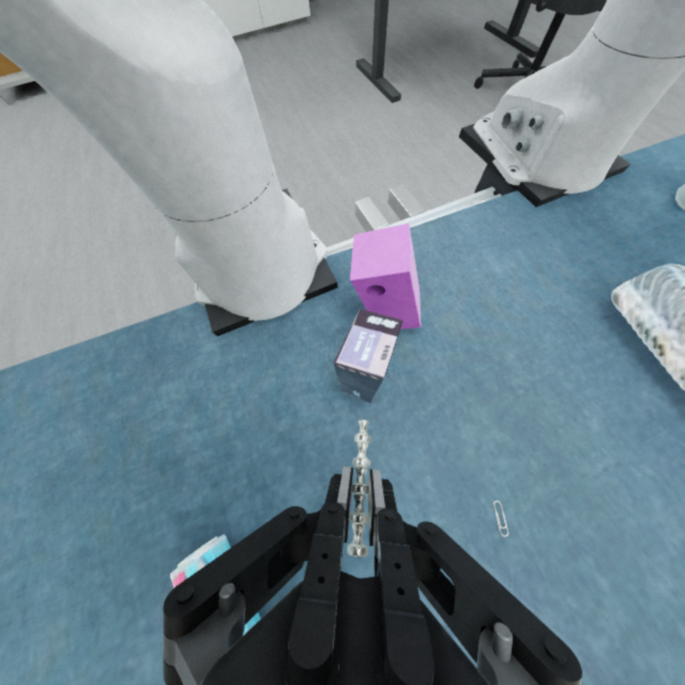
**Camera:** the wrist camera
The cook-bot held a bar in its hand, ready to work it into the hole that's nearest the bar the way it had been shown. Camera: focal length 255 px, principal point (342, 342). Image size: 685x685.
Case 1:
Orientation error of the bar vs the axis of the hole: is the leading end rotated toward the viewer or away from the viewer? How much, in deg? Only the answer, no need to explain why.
Away, 9°
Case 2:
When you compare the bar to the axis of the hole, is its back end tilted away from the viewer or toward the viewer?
Toward
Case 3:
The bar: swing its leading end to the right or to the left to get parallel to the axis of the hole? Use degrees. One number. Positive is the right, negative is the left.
0
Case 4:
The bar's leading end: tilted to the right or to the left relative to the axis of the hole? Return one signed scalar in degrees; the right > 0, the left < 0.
0
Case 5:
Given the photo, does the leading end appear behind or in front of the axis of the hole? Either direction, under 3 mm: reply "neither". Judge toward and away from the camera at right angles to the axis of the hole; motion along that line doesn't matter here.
In front
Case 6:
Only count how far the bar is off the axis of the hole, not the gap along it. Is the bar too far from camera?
No
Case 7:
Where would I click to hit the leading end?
(363, 419)
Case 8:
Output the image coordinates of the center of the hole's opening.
(375, 290)
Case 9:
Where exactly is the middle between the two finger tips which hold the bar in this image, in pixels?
(360, 488)
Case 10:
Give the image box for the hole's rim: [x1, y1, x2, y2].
[366, 285, 385, 295]
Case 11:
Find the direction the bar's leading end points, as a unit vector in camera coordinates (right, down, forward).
[0.09, -0.85, 0.52]
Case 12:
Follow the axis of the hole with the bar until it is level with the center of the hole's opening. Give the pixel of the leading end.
(370, 287)
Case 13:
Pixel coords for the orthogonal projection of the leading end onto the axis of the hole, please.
(370, 421)
